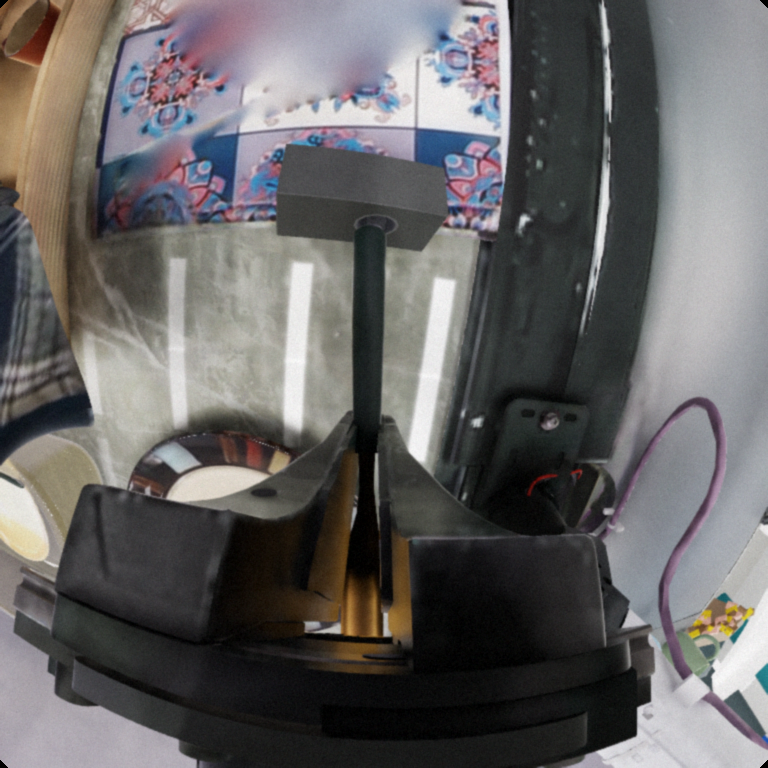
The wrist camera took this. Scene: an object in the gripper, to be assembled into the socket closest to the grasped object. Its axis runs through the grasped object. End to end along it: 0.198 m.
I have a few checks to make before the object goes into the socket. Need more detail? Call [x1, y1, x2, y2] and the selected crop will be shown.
[290, 140, 460, 310]
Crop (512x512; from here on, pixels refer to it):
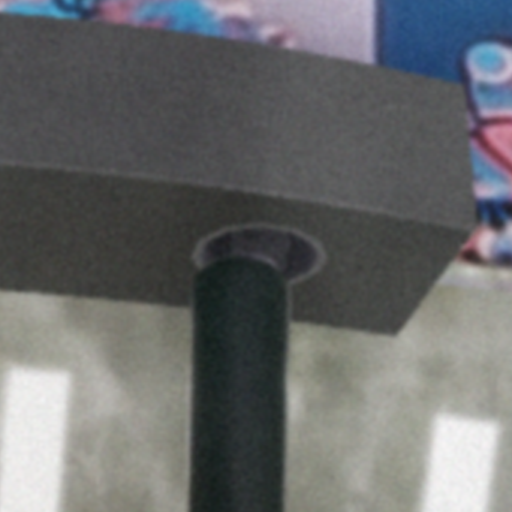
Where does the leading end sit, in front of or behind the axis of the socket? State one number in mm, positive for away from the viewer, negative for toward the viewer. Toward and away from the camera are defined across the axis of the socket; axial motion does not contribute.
-10.7
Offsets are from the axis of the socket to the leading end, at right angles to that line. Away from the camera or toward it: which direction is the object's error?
Toward the camera.
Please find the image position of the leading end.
(241, 264)
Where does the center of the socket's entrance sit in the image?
(259, 256)
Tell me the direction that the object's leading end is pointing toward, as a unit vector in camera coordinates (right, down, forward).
[0.01, -0.99, 0.16]
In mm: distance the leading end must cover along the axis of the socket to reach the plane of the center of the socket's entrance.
8.5 mm
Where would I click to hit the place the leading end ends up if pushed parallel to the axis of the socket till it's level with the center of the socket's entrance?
(242, 215)
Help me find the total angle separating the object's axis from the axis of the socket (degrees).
0 degrees
